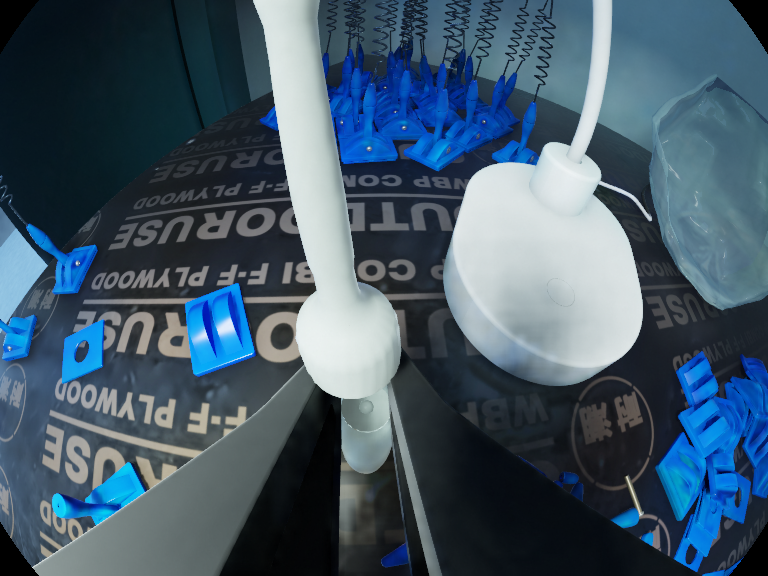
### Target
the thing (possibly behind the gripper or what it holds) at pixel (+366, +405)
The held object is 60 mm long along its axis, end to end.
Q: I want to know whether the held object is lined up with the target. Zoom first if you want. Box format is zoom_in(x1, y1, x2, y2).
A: zoom_in(240, 240, 440, 440)
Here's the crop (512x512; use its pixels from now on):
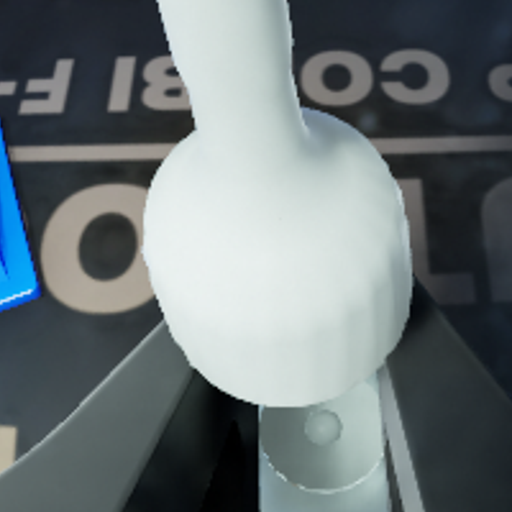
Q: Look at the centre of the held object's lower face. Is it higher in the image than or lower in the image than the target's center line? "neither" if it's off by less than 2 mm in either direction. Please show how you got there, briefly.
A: Bottom at [289, 293], target at [323, 424]
Gap along the axis ≈ 26.2 mm
Pushed straight on, it lands at [302, 387]
Its miss has a component of 36.0 px up in the image
Scale that way ≈ 9.22 px/mm
Offset = 36.0 / 9.22 = 3.9 mm
Answer: Higher
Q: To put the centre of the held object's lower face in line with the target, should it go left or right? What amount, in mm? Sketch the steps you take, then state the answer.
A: Bottom at [289, 293], target at [323, 424]
Gap along the axis ≈ 26.2 mm
Pushed straight on, it lands at [302, 387]
Its miss has a component of 22.1 px left
Scale that way ≈ 9.7 px/mm
Offset = 22.1 / 9.7 = 2.3 mm
Answer: Right, 2.3 mm
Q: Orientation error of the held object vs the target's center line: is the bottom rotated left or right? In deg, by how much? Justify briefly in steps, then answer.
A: Bottom at [289, 293]
20 mm back along its center line: [249, 123]
If it were straight, that would be at [271, 147]
The difference has a component of 24.3 px left
At about 18.81 px/mm, that's 24.3 / 18.81 = 1.3 mm
Its tail end leans asin(1.3 / 20) = 4° that way, so its bottom points right
Answer: Right, 4 degrees
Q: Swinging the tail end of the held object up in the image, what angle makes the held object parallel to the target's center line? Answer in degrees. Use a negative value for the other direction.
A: -4
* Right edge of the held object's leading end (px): [412, 292]
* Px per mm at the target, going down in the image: 9.3
